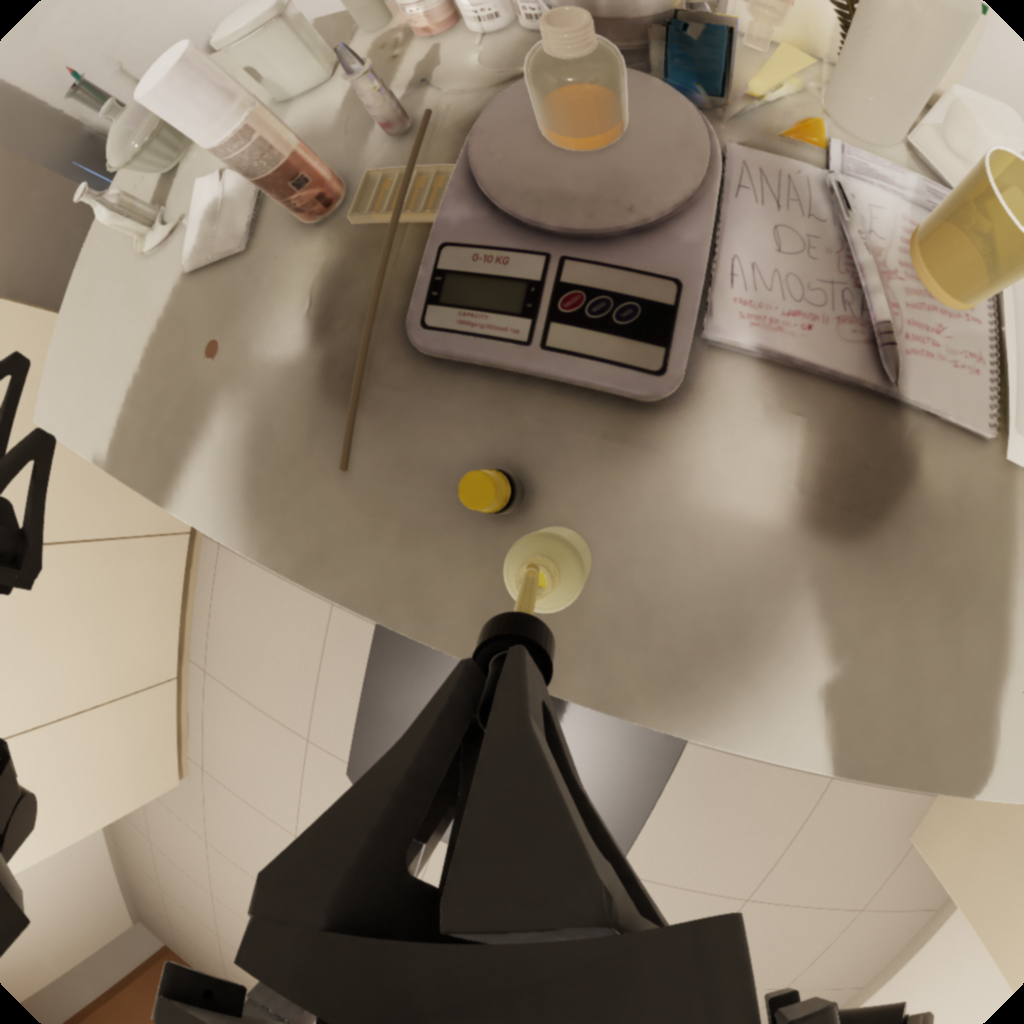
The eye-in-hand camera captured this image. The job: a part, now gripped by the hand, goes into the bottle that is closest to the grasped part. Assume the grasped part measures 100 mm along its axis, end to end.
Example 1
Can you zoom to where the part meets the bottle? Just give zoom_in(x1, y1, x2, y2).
zoom_in(480, 510, 590, 620)
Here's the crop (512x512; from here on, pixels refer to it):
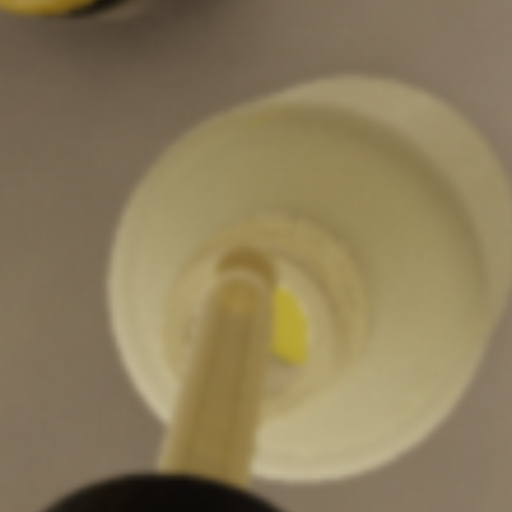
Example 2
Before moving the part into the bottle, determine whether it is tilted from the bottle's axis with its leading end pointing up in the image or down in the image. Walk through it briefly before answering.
Leading end at [247, 263]
30 mm back along its center line: [216, 412]
If it were straight, that would be at [173, 316]
The difference has a component of 97.0 px down in the image
At about 12.78 px/mm, that's 97.0 / 12.78 = 7.6 mm
Its rear end leans asin(7.6 / 30) = 15° that way, so its leading end points up in the image
Final answer: up
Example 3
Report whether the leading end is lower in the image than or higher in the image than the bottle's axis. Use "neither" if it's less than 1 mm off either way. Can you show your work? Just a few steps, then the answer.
Leading end at [247, 263], bottle at [247, 337]
Gap along the axis ≈ 2.7 mm
Pushed straight in, it lands at [253, 259]
Its miss has a component of 78.1 px up in the image
Scale that way ≈ 10.87 px/mm
Offset = 78.1 / 10.87 = 7.2 mm
Final answer: higher
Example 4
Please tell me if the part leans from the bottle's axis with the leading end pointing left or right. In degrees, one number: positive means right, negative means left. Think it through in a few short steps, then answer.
Leading end at [247, 263]
30 mm back along its center line: [216, 412]
If it were straight, that would be at [173, 316]
The difference has a component of 40.4 px right
At about 12.77 px/mm, that's 40.4 / 12.77 = 3.2 mm
Its rear end leans asin(3.2 / 30) = 6° that way, so its leading end points left
Final answer: -6
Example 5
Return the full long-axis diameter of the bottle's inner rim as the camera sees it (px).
123 px
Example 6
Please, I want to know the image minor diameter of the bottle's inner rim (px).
118 px
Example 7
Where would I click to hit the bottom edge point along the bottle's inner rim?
[247, 398]
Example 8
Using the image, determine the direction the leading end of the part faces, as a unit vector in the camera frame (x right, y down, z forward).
[0.12, -0.28, 0.95]
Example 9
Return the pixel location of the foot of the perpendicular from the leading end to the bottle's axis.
[241, 342]
